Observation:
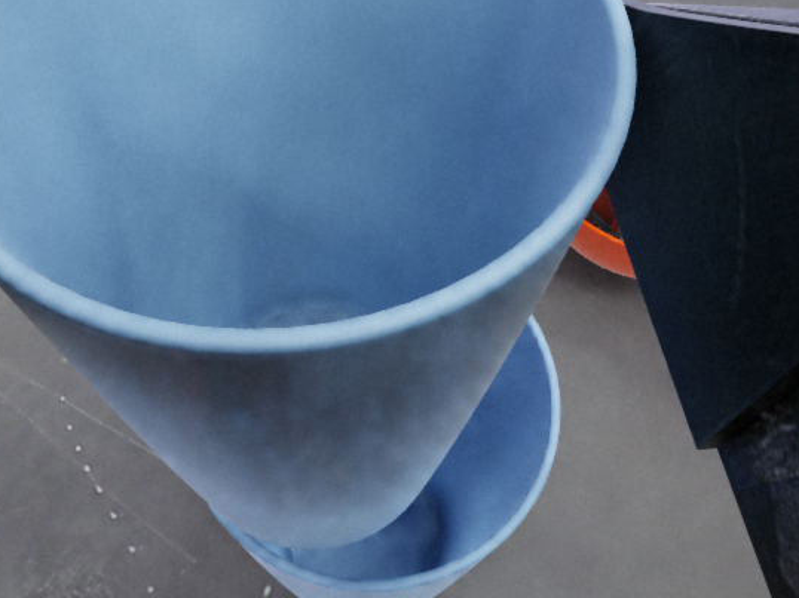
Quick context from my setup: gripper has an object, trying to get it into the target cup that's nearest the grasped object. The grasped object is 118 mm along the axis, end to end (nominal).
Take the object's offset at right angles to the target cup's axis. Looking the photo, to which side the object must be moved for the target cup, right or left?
Right
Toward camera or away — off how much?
8.0 mm toward the camera.
